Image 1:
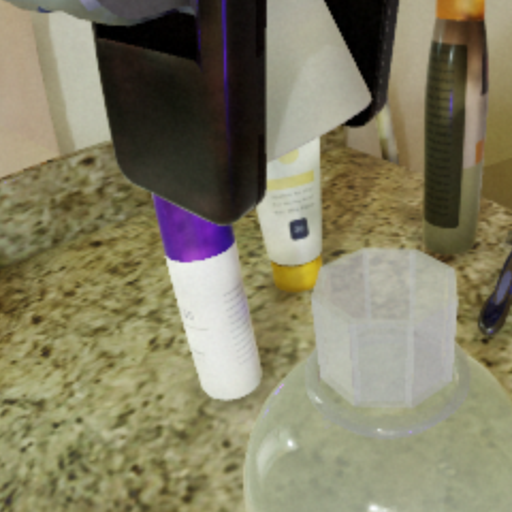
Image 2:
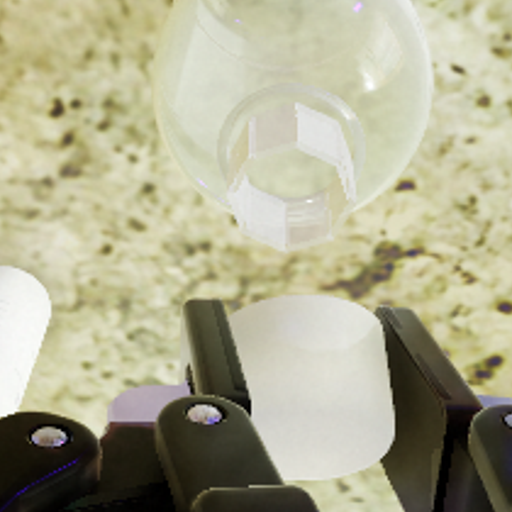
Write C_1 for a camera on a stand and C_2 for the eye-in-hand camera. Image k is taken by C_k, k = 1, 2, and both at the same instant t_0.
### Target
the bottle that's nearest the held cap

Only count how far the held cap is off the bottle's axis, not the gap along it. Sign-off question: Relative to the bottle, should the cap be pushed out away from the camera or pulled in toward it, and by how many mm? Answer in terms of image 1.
In toward the camera, 6.1 mm
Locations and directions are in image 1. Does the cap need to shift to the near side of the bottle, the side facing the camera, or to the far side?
near
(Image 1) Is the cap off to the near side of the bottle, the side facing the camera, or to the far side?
far
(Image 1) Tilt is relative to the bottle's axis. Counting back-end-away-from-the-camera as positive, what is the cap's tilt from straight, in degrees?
7 degrees
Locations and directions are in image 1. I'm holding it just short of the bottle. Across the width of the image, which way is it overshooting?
To the left.
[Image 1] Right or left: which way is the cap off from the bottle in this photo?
It's off to the left.
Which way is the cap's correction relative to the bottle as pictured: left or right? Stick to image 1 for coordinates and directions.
Right
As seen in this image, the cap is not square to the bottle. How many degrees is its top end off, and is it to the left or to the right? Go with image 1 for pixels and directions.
21 degrees, to the left
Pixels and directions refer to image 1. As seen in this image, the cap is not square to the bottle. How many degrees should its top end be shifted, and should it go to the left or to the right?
21 degrees, to the right
